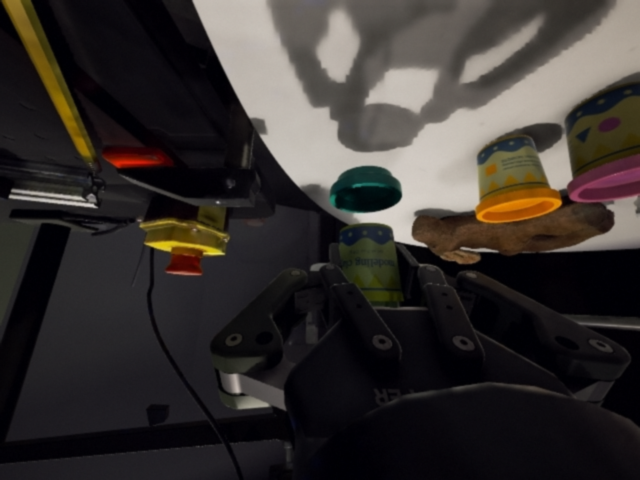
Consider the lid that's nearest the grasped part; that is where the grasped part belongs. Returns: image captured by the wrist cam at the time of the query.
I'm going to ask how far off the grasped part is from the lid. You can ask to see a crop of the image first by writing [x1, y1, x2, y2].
[280, 150, 450, 320]
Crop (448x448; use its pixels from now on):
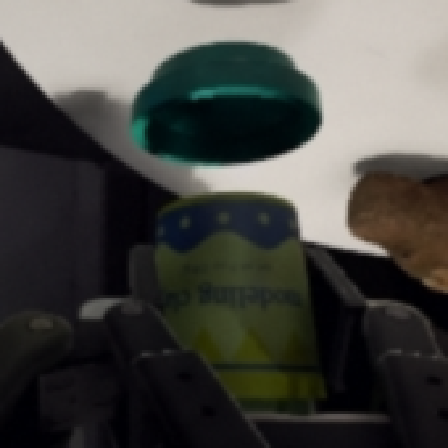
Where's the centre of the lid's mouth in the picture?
[223, 133]
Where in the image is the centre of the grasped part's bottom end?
[225, 211]
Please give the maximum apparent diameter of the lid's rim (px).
162 px
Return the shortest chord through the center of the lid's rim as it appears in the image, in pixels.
66 px
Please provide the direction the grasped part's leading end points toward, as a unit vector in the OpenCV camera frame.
[0.01, -0.97, 0.25]
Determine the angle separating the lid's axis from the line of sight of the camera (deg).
66.0°
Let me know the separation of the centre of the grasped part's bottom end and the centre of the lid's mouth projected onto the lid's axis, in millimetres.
21 mm
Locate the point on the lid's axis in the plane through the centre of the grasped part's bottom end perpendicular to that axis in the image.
[225, 205]
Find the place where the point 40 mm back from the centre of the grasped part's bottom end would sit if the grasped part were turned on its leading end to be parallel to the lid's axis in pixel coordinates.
[229, 360]
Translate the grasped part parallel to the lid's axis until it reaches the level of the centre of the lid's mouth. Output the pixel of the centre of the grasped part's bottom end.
[223, 141]
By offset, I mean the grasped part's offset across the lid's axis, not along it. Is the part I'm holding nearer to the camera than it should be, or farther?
It's farther than it should be.
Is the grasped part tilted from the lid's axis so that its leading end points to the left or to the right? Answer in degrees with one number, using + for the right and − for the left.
-0.6
